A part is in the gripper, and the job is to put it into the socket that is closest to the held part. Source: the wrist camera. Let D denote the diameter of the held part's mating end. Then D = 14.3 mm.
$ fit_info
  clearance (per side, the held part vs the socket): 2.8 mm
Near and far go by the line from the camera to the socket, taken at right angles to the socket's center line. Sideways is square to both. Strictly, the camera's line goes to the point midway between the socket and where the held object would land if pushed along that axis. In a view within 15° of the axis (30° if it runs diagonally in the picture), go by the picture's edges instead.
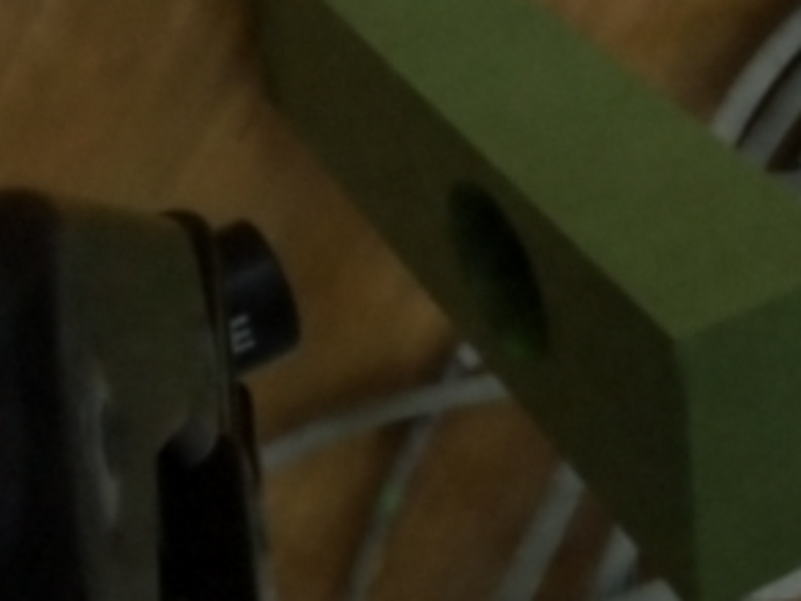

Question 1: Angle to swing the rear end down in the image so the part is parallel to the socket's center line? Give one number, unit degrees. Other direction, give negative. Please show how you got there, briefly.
Leading end at (271, 282)
10 mm back along its center line: (183, 322)
If it were straight, that would be at (181, 317)
The difference has a component of 6.3 px down in the image
At about 10.49 px/mm, that's 6.3 / 10.49 = 0.6 mm
Its rear end leans asin(0.6 / 10) = 3° that way, so its leading end points up in the image
So: -3
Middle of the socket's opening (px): (496, 270)
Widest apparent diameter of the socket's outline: 201 px
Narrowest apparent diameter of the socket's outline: 65 px
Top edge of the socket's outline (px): (458, 179)
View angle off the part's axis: 75 degrees
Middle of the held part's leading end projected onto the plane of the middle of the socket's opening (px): (469, 205)
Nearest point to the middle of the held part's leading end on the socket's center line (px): (295, 351)
